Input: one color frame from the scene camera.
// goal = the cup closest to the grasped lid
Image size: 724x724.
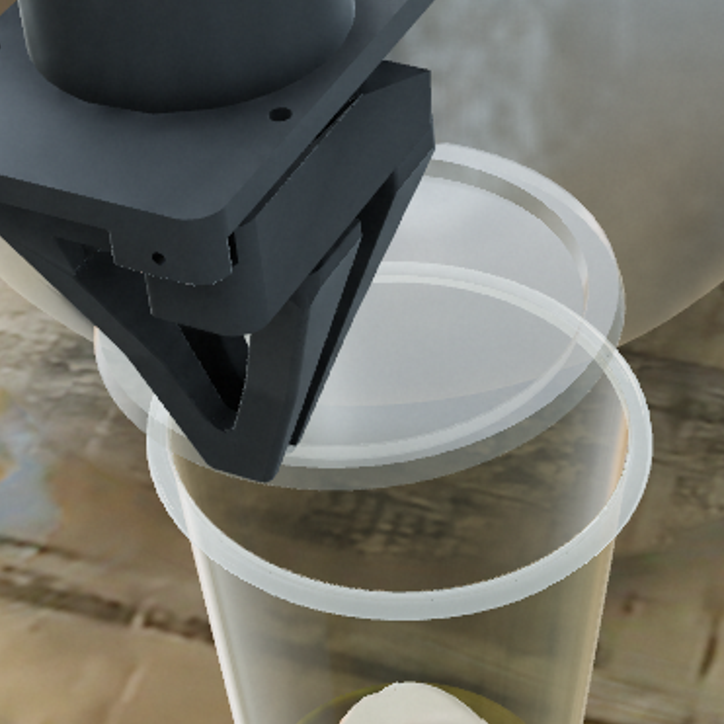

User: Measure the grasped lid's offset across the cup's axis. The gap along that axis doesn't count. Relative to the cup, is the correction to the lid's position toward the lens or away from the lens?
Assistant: Toward the lens

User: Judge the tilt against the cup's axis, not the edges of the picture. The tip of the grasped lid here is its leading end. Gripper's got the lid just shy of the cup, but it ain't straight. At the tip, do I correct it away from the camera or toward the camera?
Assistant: Away

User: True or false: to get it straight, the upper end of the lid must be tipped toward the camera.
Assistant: True

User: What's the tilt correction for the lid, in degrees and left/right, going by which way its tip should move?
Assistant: 5° left

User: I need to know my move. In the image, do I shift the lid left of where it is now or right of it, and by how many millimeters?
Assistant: Right of it, 9 mm

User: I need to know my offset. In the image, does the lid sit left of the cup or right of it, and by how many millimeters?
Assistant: Left of it, 9 mm

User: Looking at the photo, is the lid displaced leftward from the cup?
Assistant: Yes
